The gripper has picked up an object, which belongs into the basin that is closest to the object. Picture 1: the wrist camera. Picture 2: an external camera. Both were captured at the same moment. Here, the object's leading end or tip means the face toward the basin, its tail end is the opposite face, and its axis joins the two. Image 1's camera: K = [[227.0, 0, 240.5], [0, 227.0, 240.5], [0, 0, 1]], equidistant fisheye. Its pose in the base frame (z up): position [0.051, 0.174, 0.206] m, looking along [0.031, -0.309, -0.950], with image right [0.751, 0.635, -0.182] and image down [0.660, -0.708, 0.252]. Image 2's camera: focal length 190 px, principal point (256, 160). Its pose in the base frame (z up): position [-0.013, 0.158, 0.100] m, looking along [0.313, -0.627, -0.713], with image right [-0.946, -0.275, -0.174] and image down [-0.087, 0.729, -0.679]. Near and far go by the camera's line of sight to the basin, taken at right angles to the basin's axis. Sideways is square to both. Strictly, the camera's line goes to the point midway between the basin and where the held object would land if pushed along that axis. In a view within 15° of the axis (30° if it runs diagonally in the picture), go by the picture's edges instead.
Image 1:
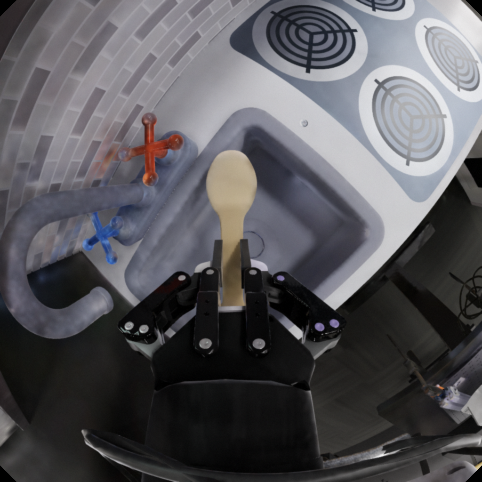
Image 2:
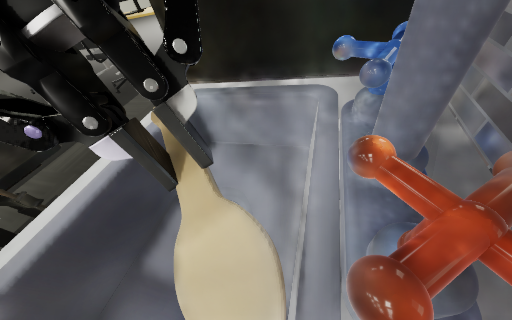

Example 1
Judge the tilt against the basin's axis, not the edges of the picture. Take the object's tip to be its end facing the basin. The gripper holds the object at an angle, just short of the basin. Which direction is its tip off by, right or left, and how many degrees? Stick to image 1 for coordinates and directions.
Left, 12 degrees
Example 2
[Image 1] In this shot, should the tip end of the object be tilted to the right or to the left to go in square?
It should be tilted to the right.
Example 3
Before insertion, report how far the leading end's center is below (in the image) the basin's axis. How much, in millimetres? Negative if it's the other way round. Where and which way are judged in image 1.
-25.1
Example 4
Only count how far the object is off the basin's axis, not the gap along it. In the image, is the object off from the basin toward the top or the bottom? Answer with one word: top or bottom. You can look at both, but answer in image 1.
top
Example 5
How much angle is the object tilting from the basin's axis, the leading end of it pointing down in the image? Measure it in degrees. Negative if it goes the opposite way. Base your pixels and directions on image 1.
8
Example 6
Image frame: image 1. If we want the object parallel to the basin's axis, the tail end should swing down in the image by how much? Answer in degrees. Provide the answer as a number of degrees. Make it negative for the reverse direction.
8
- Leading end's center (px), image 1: (234, 241)
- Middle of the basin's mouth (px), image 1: (236, 261)
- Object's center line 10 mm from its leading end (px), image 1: (234, 243)
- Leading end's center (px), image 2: (194, 182)
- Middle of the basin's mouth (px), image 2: (201, 171)
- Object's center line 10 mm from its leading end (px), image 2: (184, 175)
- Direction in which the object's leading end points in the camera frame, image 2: [0.30, 0.49, 0.82]
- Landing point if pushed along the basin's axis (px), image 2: (205, 199)
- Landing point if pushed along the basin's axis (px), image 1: (238, 237)
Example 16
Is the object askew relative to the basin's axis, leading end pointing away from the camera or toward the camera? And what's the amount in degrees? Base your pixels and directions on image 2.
Away, 6°
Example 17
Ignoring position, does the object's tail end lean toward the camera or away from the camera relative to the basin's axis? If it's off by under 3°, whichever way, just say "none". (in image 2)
Toward
